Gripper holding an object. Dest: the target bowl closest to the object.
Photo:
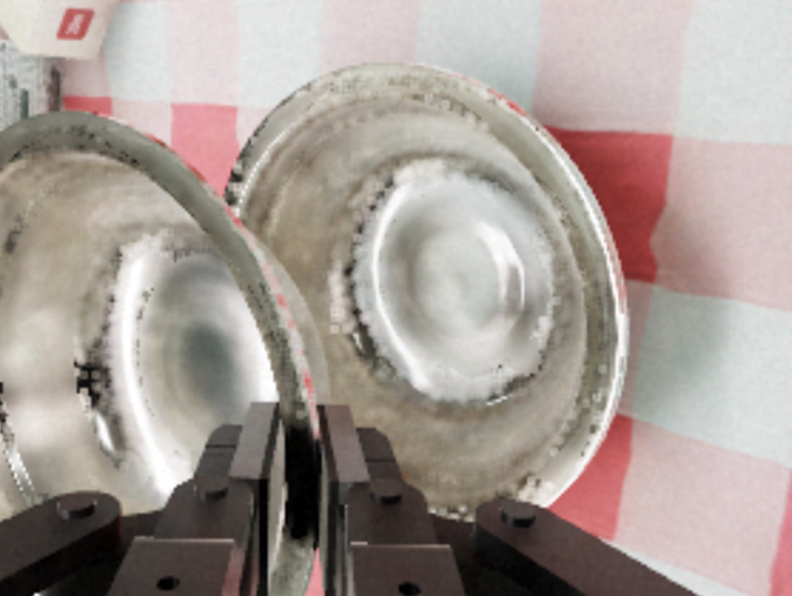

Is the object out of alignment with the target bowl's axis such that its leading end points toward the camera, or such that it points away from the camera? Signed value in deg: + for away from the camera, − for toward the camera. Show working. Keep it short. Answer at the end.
If it were straight, the object would be seen about 51° from end-on
It's seen about 46° from end-on
Its rear end leans 51 - 46 = 5° toward the camera, so its leading end points away from the camera
Answer: 5
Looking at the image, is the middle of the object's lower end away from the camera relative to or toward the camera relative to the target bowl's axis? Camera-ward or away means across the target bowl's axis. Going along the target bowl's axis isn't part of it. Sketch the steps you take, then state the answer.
Leading end at [213, 368], target bowl at [380, 309]
Gap along the axis ≈ 36.2 mm
Pushed straight in, it lands at [300, 336]
Its miss has a component of 83.8 px away from the camera
Scale that way ≈ 2.56 px/mm
Offset = 83.8 / 2.56 = 32.7 mm
Answer: away
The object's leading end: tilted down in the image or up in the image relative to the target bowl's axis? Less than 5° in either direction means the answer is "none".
none
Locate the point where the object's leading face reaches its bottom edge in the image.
[256, 496]
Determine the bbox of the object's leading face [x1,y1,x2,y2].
[124, 237, 319, 496]
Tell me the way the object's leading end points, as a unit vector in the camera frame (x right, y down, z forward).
[0.58, -0.14, 0.80]
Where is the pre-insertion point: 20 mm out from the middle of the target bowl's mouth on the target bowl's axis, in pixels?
[335, 326]
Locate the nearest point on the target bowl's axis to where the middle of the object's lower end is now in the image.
[294, 342]
